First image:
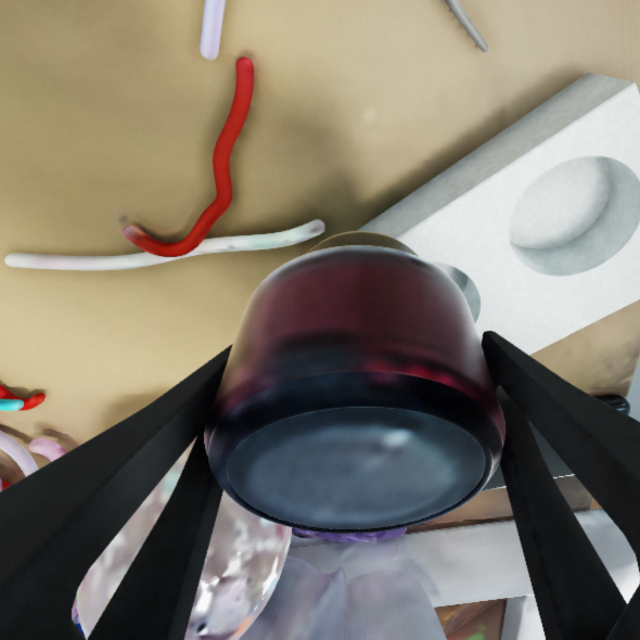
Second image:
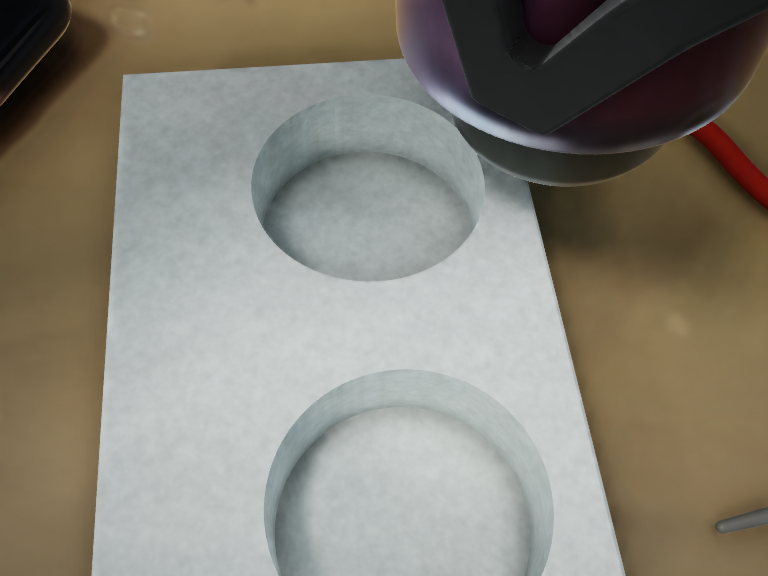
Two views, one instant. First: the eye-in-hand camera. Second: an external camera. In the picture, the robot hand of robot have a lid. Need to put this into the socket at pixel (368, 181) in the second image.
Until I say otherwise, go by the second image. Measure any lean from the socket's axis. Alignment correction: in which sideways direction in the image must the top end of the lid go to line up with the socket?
Right

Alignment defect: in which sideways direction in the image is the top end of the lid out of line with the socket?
Left

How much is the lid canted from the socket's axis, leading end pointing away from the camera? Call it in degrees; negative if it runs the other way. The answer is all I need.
-2

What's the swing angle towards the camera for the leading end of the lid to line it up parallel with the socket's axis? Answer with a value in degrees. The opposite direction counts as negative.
-2

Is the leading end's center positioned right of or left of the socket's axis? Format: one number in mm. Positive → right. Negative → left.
39.3

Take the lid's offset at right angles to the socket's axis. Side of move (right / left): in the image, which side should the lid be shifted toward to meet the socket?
Left

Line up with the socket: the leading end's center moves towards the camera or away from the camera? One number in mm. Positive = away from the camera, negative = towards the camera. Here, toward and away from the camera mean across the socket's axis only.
-14.2

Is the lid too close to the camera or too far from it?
Too far
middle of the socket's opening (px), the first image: (421, 311)
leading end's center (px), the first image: (362, 281)
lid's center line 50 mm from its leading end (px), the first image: (362, 413)
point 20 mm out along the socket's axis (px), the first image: (428, 344)
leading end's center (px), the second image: (557, 108)
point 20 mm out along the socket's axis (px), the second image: (370, 125)
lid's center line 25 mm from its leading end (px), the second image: (578, 16)
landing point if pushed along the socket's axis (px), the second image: (539, 163)
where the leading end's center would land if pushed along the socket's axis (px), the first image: (362, 252)
